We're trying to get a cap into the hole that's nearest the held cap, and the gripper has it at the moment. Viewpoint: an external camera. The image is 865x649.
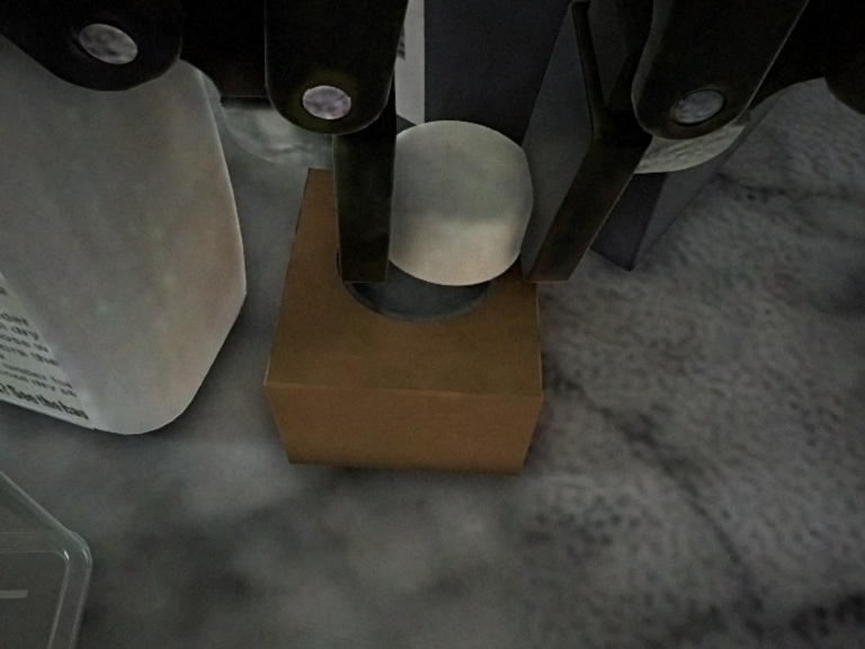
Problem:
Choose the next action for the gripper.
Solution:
Swing the cap's upper end 5° to the left, pivoting on its leading end. Shift the cap 4.6 mm to the left and 2.3 mm nearer to the camera. Then push it straight in.
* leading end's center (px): (448, 230)
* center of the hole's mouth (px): (419, 257)
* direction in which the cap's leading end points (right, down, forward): [-0.11, 0.57, 0.81]
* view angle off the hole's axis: 40°
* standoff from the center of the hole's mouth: 4.6 mm
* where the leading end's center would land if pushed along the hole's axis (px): (447, 248)
